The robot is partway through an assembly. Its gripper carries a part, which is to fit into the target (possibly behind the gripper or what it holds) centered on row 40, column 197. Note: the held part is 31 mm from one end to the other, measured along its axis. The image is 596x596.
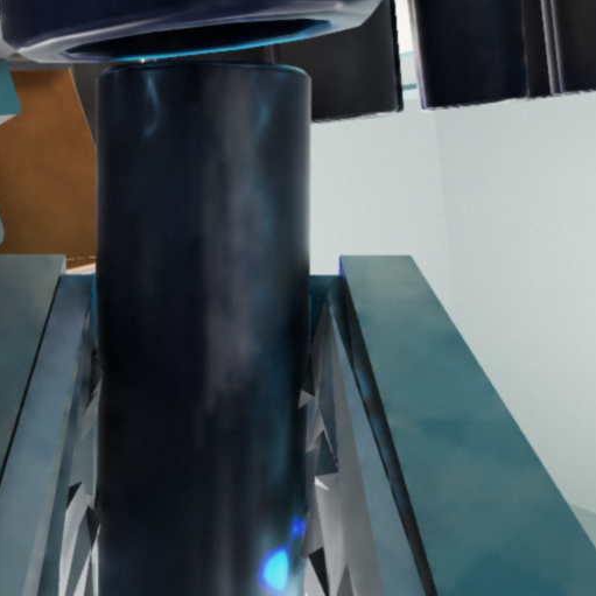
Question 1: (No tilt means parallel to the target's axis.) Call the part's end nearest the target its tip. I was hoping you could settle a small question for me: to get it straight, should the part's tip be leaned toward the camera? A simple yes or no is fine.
Yes
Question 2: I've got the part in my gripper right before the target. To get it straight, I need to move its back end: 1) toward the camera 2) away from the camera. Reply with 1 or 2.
2
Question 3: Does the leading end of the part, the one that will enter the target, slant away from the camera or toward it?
away
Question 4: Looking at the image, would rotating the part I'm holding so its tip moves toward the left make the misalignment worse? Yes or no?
No
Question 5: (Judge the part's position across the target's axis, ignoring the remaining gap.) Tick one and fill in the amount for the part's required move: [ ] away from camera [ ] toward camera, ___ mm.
Toward camera, 8.6 mm
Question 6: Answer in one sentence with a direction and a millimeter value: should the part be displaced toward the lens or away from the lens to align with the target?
It should be displaced 8.6 mm toward the lens.
